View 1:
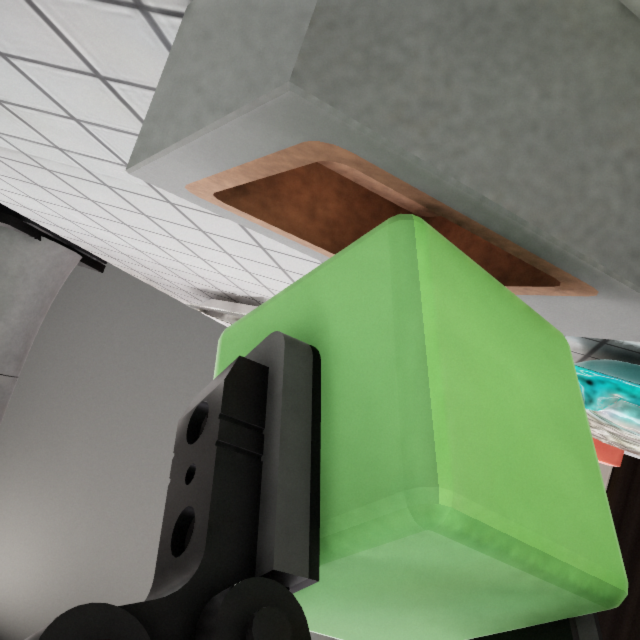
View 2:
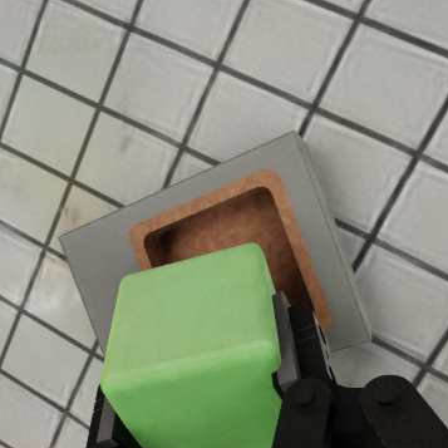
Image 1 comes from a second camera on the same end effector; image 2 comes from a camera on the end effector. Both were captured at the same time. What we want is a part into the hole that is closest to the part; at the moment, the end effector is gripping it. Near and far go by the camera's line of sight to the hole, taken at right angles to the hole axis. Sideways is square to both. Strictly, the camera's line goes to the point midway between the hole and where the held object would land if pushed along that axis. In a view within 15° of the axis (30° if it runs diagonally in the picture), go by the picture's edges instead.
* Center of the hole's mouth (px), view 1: [375, 237]
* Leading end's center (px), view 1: [392, 331]
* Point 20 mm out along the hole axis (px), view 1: [345, 330]
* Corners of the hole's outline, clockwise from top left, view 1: [206, 194], [333, 156], [571, 286], [400, 285]
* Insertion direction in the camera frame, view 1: [0.31, -0.94, 0.12]
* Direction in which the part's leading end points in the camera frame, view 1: [0.02, -0.79, 0.61]
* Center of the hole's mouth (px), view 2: [225, 276]
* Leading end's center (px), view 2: [208, 308]
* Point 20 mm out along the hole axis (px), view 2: [211, 282]
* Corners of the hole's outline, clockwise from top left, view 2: [140, 236], [267, 182], [318, 319], [187, 361]
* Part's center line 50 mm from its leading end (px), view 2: [209, 421]
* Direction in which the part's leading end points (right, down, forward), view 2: [0.01, -0.63, 0.77]
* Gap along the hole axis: 18 mm
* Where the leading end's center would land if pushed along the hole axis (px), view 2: [221, 300]
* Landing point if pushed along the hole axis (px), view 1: [419, 245]
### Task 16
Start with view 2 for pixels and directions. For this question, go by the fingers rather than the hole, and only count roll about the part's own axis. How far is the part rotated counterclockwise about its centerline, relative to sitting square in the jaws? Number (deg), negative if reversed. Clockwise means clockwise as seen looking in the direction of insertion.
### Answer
-8.8
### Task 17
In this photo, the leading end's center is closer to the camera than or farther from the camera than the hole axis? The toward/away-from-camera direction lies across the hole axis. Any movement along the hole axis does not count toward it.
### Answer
Farther
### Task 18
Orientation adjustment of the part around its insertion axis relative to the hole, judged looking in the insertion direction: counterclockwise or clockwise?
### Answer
counterclockwise
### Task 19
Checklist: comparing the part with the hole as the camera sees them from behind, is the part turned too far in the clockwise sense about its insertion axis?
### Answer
Yes
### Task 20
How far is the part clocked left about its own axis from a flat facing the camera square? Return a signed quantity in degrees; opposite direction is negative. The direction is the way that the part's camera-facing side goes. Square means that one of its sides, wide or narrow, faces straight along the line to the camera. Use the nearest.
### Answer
17.4
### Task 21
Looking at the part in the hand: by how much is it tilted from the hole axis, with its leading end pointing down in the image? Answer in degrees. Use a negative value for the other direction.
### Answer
-34.5
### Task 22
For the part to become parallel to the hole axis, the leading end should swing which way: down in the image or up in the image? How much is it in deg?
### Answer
Down, 34.5 deg
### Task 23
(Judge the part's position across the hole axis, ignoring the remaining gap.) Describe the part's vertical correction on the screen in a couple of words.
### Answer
Move it up
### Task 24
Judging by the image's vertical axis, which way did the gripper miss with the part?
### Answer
Down
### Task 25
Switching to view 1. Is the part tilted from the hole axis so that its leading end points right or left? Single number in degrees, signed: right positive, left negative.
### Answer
-15.6
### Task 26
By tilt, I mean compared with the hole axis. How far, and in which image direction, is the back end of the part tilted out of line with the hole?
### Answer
15.6° to the right
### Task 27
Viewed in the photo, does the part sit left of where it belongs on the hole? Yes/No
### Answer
No
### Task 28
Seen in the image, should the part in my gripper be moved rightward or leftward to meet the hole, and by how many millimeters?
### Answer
Leftward, 9 mm
